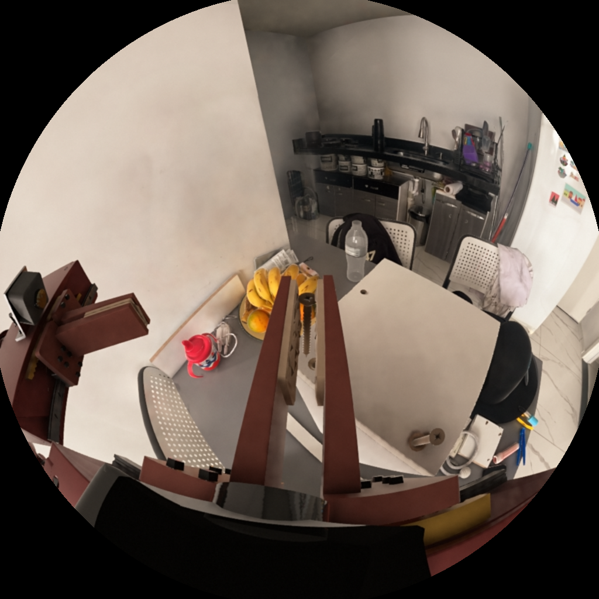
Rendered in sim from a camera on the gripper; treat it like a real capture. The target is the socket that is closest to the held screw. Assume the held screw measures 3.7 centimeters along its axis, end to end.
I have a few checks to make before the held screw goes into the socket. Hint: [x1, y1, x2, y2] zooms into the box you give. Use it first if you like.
[250, 300, 350, 400]
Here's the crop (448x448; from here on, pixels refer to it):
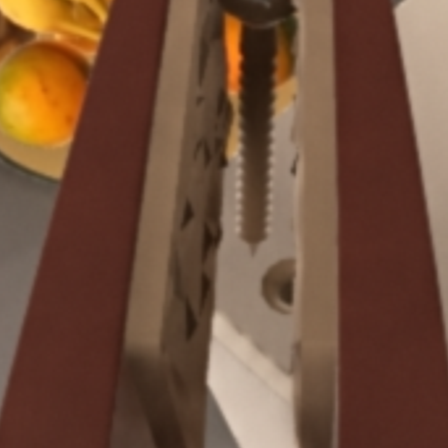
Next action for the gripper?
Tilt the held screw's top 10° left and 8° towards the camera, pivoting on its leading end. Move the held screw 3.6 mm right and 1.7 mm away from the camera. Then slide it straight in.
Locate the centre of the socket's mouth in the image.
(291, 285)
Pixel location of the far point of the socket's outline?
(286, 262)
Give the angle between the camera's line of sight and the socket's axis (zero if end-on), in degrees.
25°
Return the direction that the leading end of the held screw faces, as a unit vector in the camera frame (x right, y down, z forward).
[0.01, 0.79, 0.61]
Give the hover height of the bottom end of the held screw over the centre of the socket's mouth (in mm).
13.2 mm
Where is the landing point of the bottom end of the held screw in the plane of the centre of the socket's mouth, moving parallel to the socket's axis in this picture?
(265, 304)
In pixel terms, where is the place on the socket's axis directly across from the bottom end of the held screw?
(281, 236)
